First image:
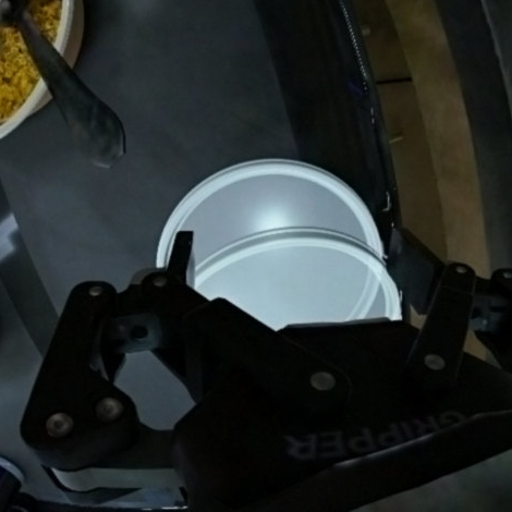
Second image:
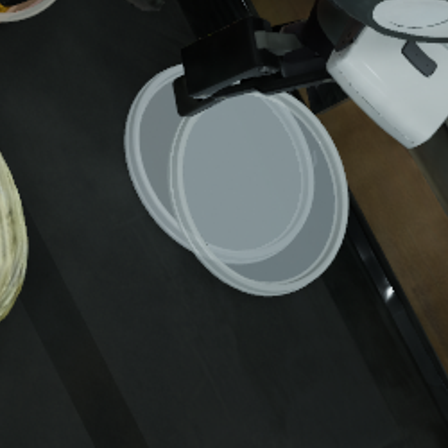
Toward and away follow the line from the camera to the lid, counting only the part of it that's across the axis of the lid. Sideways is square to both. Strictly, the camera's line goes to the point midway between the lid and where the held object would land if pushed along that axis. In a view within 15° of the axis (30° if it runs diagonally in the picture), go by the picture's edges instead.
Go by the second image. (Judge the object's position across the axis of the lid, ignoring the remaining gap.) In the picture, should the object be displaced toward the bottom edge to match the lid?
No
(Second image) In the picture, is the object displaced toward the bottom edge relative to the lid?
Yes
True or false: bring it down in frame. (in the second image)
False
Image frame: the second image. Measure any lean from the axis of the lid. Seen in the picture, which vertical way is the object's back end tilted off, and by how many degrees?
Down, 9°
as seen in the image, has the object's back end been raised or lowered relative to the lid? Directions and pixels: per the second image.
it's been lowered.
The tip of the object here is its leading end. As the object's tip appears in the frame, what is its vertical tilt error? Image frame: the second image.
Tip tilted up
